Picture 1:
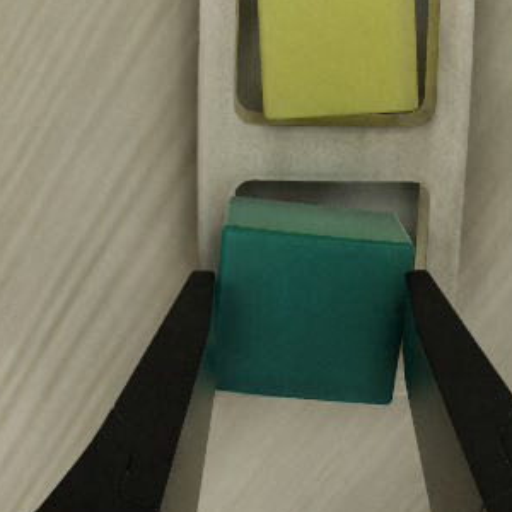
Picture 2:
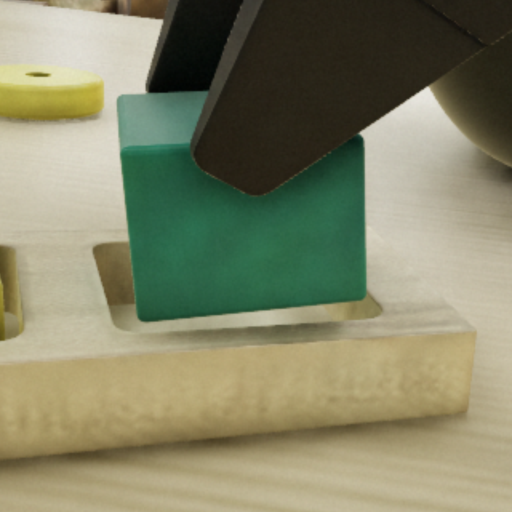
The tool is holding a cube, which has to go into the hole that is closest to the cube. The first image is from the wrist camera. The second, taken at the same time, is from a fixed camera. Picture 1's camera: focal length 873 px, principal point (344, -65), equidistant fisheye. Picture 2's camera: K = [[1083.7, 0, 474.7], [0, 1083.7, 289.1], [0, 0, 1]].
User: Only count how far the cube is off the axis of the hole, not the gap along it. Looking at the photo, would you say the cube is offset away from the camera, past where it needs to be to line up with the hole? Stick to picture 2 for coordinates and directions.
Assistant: No

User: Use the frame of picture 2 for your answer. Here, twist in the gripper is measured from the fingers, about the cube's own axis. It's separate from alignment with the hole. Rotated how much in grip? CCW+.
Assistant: -6°

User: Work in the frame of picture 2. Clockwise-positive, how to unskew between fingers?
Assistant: -6°

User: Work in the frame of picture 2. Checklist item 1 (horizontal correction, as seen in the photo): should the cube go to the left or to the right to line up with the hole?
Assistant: Left

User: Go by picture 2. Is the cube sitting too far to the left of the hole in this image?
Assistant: No

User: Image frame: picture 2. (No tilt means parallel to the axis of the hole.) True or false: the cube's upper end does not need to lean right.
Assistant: false

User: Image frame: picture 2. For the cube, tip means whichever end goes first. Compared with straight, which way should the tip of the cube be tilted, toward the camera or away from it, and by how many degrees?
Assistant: Toward the camera, 2°

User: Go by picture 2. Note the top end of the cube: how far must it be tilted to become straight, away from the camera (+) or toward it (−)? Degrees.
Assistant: 2°

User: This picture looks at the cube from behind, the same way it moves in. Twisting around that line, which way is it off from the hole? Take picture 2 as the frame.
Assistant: Clockwise.
